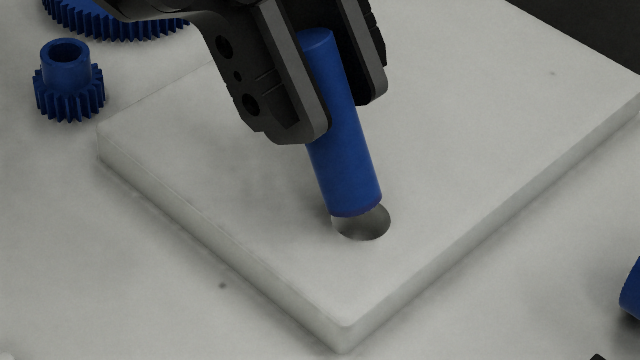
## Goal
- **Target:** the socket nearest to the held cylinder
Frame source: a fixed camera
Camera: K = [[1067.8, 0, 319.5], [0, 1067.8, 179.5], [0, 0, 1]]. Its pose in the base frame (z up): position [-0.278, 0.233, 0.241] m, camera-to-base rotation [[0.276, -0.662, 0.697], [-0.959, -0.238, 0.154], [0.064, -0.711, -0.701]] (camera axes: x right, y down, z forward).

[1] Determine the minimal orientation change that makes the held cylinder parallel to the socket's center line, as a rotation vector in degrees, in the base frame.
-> [24, -11, 0]
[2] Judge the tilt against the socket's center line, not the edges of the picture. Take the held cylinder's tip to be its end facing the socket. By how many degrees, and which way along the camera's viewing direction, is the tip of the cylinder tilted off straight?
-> 16° toward the camera
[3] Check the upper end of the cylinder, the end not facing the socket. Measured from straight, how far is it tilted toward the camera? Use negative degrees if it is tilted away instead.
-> -16°
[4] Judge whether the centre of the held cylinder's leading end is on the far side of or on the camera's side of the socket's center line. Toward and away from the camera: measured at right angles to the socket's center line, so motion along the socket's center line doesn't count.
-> Camera's side
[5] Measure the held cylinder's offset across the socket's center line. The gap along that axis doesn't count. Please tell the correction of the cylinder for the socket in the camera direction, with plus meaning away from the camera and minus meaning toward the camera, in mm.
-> +2.1 mm
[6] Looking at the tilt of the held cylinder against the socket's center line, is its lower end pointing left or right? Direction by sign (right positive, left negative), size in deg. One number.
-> 22
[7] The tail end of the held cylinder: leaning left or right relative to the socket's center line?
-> Left
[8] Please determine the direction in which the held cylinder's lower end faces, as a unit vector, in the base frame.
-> [-0.19, -0.41, -0.89]
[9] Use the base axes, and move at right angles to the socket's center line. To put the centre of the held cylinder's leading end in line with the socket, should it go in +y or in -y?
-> -y
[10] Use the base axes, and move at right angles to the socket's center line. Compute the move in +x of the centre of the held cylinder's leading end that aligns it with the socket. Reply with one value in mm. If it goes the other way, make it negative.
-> 2.4
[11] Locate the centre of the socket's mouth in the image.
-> [360, 218]
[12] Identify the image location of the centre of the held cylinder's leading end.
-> [354, 203]
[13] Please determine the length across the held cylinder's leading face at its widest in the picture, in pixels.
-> 57
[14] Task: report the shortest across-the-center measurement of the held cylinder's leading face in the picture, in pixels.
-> 26
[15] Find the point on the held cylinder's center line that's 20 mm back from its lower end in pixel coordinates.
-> [335, 140]
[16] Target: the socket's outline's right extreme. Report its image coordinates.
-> [390, 222]
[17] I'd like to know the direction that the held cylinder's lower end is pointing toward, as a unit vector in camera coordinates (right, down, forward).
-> [0.28, 0.86, 0.43]
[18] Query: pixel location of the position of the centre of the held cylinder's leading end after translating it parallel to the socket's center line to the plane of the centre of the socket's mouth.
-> [352, 222]
